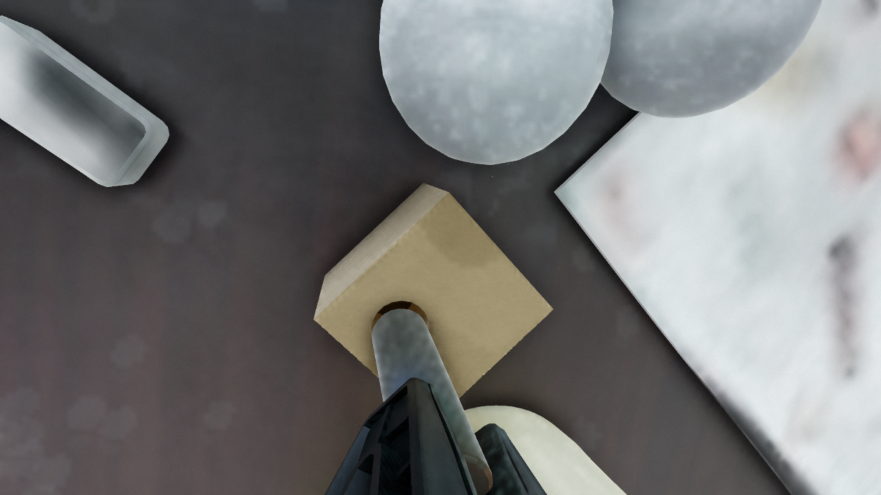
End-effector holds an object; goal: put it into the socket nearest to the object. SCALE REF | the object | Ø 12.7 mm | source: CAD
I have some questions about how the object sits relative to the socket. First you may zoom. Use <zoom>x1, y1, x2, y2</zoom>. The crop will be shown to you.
<zoom>350, 280, 480, 410</zoom>
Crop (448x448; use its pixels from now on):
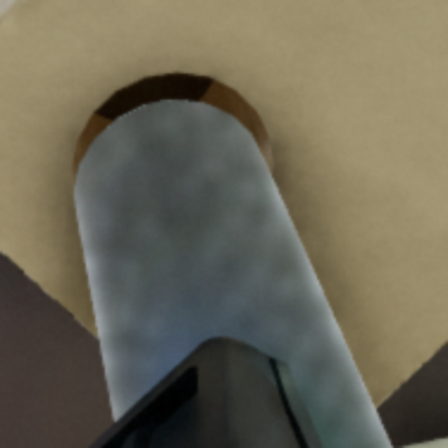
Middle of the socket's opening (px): [173, 168]
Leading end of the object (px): [169, 182]
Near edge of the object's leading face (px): [147, 98]
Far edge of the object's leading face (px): [190, 264]
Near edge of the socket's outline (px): [149, 75]
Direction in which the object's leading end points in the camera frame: [-0.22, -0.28, 0.93]
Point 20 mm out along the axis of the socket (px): [207, 295]
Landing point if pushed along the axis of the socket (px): [165, 167]
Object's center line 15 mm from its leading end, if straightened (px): [193, 278]

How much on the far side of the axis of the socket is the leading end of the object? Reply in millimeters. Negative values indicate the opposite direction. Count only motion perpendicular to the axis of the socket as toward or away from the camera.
0

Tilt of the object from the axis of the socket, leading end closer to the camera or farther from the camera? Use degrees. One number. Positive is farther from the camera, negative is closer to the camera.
-6

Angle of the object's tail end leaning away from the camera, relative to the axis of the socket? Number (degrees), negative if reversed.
6

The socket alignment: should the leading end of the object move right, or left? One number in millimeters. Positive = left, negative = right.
-1

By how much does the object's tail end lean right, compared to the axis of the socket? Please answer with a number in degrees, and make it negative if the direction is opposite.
1

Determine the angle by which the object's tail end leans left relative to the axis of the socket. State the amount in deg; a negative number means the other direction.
-1
